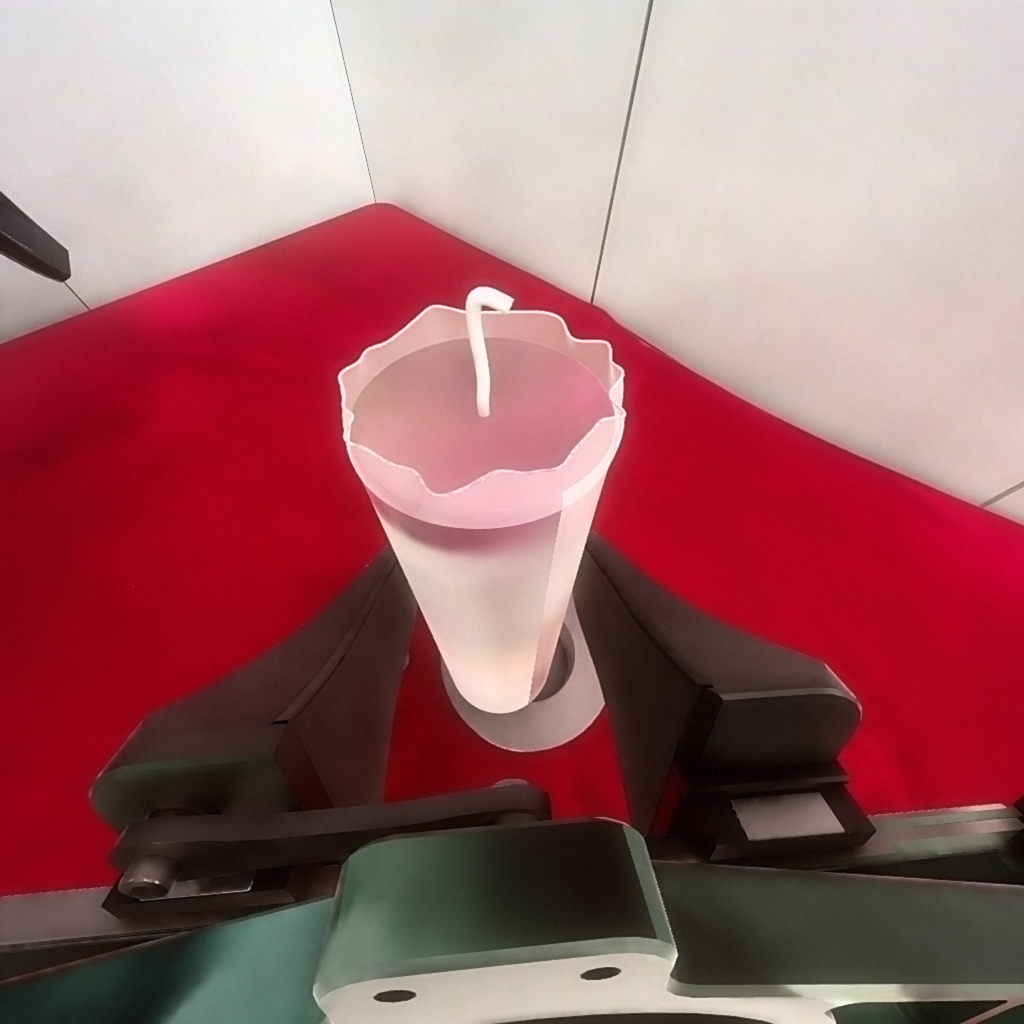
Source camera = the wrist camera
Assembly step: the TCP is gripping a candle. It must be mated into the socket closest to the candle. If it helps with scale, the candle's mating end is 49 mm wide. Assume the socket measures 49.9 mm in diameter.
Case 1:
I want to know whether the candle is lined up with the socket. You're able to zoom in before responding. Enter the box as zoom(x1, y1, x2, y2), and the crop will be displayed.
zoom(270, 370, 730, 830)
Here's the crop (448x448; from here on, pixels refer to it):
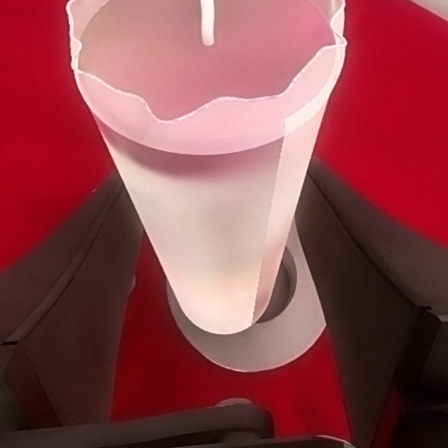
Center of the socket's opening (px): (250, 272)
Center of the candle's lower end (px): (223, 282)
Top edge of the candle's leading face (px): (224, 236)
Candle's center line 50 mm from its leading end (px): (221, 246)
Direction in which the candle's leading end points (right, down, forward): [-0.01, 0.59, 0.81]
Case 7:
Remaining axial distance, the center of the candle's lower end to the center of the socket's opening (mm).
Hard to tell from nearly end-on: probably 1 to 24 mm. A look from the side would help.
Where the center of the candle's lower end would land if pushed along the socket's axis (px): (223, 285)
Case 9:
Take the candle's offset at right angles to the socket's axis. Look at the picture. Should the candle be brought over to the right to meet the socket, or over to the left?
right
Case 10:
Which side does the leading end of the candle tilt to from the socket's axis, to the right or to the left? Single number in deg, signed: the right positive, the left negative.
1
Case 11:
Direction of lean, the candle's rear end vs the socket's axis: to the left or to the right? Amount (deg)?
Left, 1°
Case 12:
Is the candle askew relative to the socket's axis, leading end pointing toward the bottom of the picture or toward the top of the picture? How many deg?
Down, 5°
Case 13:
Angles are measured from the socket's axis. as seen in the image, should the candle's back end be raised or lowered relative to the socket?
it should be lowered.
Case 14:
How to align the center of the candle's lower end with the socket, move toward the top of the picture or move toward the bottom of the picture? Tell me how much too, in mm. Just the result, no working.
Up, 6.6 mm
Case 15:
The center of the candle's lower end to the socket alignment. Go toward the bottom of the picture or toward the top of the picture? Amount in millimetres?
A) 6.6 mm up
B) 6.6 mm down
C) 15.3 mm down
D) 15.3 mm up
A
